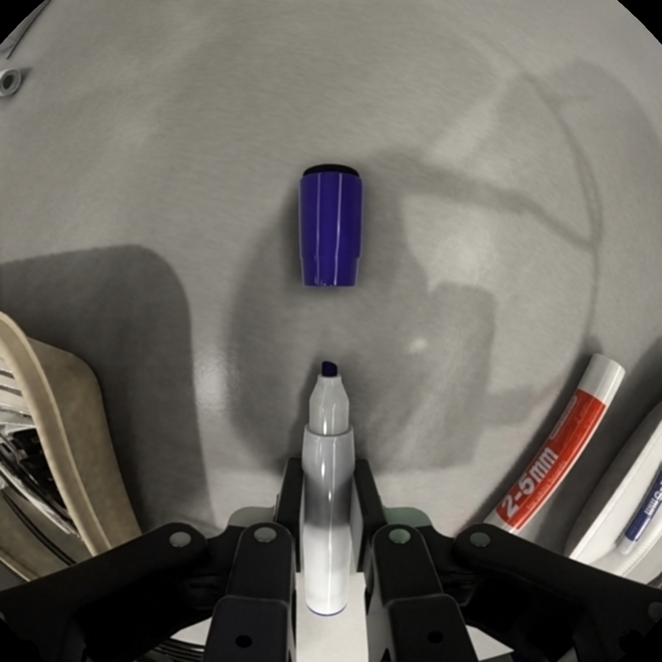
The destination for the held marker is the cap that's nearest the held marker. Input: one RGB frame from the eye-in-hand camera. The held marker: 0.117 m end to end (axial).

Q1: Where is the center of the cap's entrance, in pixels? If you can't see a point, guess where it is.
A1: (329, 285)
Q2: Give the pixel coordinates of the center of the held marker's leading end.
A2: (328, 360)
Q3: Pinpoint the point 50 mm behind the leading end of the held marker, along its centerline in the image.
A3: (326, 499)
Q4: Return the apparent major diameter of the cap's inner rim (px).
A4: 45 px
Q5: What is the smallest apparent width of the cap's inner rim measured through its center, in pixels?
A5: 1 px
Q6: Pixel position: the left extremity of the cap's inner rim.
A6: (306, 285)
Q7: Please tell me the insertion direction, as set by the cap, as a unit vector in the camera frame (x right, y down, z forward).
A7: [0.01, -0.99, -0.16]
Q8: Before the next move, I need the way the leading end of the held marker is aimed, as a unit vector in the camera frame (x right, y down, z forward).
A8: [0.01, -1.00, -0.09]
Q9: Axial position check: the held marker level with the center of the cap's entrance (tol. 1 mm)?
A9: no
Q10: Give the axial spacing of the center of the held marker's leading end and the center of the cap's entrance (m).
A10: 0.022 m
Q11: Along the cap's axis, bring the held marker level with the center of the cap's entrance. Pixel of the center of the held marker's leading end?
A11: (329, 285)
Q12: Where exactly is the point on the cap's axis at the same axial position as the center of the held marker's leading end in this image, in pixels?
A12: (328, 363)
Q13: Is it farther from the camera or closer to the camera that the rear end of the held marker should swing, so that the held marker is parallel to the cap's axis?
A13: farther
